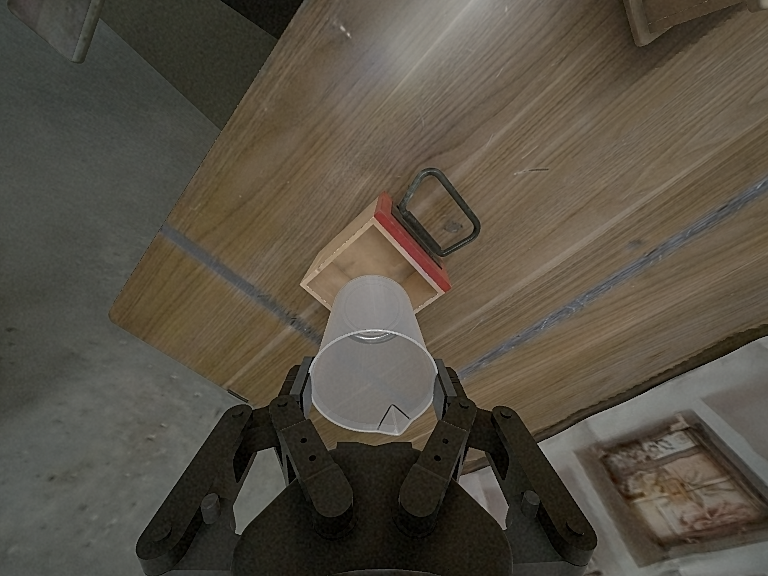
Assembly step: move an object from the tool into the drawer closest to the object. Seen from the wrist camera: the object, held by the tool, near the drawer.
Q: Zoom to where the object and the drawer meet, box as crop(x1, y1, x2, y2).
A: crop(160, 40, 570, 450)
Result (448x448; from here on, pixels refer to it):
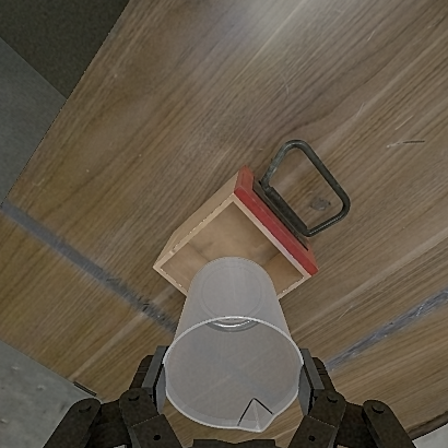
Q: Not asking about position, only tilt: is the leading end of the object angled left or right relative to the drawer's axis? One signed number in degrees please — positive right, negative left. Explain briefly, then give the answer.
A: Leading end at [231, 293]
50 mm back along its center line: [232, 328]
If it were straight, that would be at [226, 334]
The difference has a component of 5.3 px right
At about 1.51 px/mm, that's 5.3 / 1.51 = 3.5 mm
Its tail end leans asin(3.5 / 50) = 4° that way, so its leading end points left
So: -4
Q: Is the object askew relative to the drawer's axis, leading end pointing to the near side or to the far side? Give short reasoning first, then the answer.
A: If it were straight, the object would be seen about 34° from end-on
It's seen about 28° from end-on
Its tail end leans 34 - 28 = 6° to the near side, so its leading end points to the far side
So: Far side
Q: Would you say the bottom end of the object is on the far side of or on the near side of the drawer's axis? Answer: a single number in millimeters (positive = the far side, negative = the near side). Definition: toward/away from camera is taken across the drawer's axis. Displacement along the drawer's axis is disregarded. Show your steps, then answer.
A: Leading end at [231, 293], drawer at [231, 272]
Gap along the axis ≈ 59.7 mm
Pushed straight in, it lands at [236, 258]
Its miss has a component of 14.1 px to the near side
Scale that way ≈ 0.89 px/mm
Offset = 14.1 / 0.89 = 15.8 mm
So: -15.8
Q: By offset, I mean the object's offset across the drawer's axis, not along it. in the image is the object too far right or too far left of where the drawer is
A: too far right
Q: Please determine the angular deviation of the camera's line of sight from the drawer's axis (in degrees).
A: 30°
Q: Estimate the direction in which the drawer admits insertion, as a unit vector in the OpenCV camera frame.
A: [0.04, -0.50, 0.87]
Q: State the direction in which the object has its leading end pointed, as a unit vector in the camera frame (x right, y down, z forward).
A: [-0.05, -0.40, 0.91]
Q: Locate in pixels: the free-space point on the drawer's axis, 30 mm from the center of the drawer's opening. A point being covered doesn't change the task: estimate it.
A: [229, 288]
